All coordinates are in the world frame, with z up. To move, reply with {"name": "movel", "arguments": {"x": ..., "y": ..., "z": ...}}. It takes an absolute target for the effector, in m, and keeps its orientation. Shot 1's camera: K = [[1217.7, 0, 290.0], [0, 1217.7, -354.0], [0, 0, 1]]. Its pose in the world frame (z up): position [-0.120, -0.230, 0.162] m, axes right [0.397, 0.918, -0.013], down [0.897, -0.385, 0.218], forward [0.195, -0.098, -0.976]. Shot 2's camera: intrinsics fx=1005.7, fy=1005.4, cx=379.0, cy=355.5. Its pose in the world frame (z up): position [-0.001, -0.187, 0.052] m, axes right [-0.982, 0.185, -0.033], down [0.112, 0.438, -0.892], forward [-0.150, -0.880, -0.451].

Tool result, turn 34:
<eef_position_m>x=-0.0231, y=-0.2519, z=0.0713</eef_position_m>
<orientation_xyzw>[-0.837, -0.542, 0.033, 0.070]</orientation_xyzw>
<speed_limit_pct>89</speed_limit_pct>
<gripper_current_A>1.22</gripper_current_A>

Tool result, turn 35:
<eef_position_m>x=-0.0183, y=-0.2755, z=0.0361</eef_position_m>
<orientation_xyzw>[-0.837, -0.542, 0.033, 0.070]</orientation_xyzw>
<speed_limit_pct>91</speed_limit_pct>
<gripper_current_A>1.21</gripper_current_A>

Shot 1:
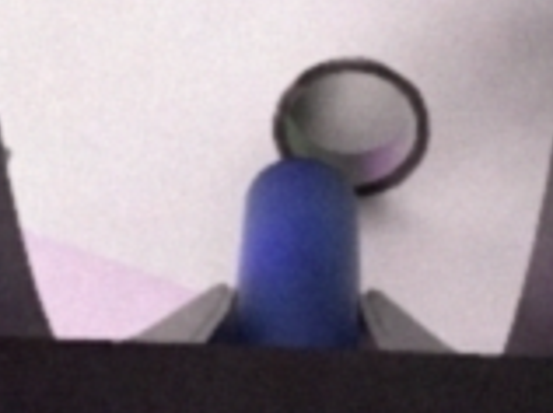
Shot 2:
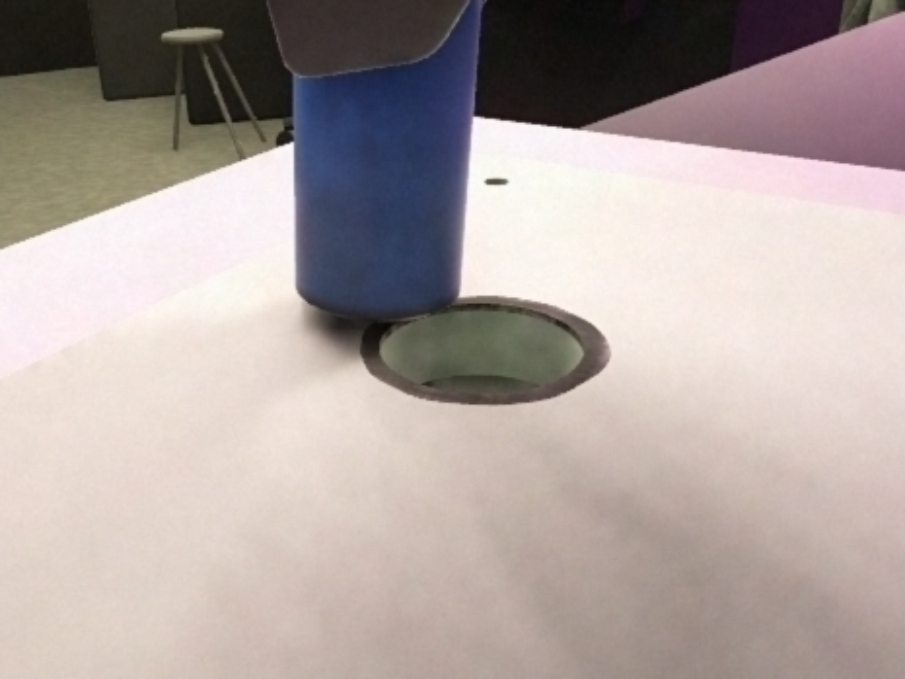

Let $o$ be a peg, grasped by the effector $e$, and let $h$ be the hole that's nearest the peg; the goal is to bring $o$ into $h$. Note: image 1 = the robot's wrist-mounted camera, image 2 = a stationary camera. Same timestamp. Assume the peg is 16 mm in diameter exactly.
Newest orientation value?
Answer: [-0.837, -0.542, 0.033, 0.070]
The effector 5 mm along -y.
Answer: {"name": "movel", "arguments": {"x": -0.0183, "y": -0.2805, "z": 0.0361}}
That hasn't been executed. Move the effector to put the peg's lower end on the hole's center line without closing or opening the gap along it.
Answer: {"name": "movel", "arguments": {"x": -0.0256, "y": -0.2649, "z": 0.0361}}
